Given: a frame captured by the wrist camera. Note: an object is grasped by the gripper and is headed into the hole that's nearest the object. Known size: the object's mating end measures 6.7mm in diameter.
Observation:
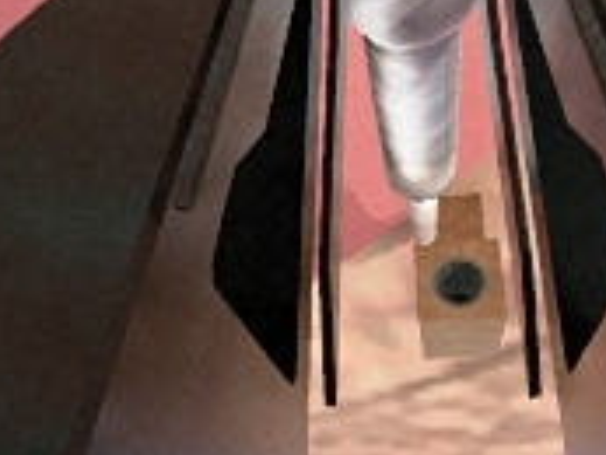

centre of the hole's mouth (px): [459, 281]
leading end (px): [424, 234]
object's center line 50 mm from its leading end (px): [418, 135]
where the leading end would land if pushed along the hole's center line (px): [425, 250]
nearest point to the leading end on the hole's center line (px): [460, 268]
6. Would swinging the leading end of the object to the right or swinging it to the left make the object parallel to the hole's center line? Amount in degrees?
0 degrees
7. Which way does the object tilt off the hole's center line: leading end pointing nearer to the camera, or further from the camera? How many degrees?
0 degrees
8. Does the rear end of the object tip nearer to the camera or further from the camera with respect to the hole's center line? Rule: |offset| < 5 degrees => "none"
none
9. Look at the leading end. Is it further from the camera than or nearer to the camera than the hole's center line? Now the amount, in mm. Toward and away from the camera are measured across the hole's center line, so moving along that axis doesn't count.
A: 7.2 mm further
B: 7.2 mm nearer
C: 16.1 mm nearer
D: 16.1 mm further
A
